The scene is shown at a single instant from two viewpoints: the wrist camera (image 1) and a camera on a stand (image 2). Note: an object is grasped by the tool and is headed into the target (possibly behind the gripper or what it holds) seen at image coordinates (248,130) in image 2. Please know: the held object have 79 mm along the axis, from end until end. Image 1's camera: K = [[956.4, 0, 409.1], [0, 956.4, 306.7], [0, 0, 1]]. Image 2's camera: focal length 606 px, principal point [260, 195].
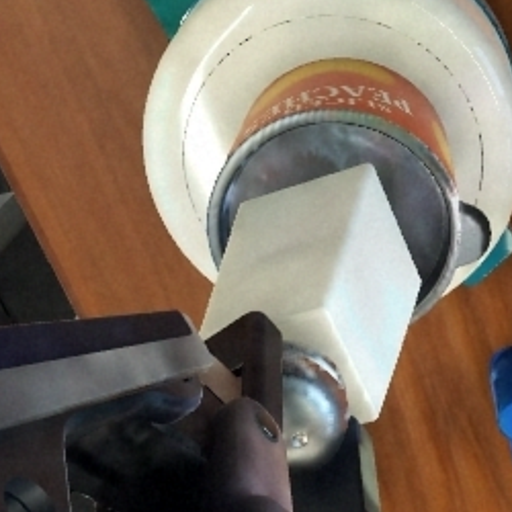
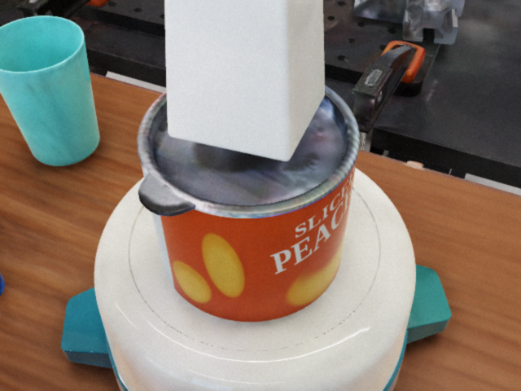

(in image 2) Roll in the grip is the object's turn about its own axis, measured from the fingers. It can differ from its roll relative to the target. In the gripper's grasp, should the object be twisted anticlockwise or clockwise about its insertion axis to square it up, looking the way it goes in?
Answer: Anticlockwise

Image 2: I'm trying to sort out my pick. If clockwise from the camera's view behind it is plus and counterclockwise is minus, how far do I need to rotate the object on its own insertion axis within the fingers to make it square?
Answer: -14°

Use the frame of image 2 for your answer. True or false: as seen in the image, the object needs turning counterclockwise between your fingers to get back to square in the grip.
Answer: True

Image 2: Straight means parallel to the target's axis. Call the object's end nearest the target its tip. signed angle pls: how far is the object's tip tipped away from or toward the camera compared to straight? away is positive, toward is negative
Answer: -7°

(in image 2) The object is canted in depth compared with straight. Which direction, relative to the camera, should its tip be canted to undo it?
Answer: Away from the camera
